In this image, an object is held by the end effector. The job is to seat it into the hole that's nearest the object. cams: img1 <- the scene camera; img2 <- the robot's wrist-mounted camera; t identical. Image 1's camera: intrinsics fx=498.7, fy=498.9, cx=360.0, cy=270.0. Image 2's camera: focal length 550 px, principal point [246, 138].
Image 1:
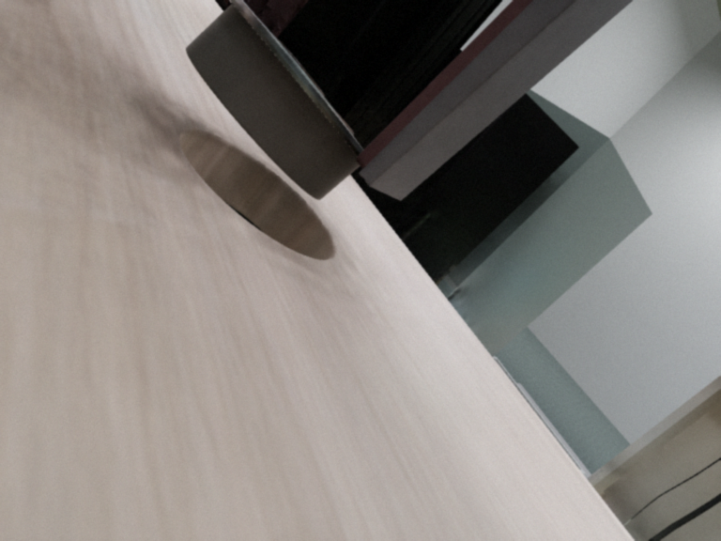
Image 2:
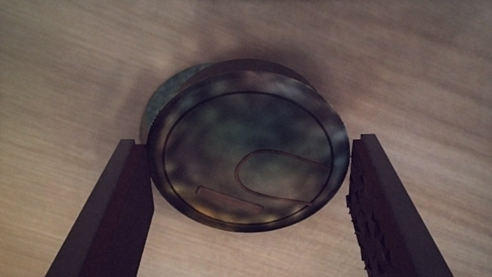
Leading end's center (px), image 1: [258, 128]
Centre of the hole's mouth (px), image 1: [264, 193]
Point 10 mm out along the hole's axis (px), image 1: [290, 161]
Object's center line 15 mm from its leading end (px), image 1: [308, 82]
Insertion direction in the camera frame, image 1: [-0.66, 0.70, 0.27]
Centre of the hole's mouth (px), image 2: [219, 137]
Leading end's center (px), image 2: [247, 129]
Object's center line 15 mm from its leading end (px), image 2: [246, 166]
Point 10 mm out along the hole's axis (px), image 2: [220, 153]
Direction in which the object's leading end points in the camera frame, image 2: [0.01, -0.59, 0.81]
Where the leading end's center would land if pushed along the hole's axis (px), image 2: [244, 112]
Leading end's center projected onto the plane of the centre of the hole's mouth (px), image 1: [227, 167]
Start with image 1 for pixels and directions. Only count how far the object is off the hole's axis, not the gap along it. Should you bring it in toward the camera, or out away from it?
Out away from it
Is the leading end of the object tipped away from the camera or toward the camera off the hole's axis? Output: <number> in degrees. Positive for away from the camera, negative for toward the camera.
-5.6
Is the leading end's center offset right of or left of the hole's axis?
Left
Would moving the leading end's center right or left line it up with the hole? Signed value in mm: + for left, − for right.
-10
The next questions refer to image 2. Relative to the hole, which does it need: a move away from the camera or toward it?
away
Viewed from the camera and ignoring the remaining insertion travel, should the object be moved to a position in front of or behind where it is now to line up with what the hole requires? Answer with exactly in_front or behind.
behind
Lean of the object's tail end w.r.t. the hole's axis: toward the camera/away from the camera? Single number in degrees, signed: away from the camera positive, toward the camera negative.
9.5
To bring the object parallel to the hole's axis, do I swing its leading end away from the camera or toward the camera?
Away
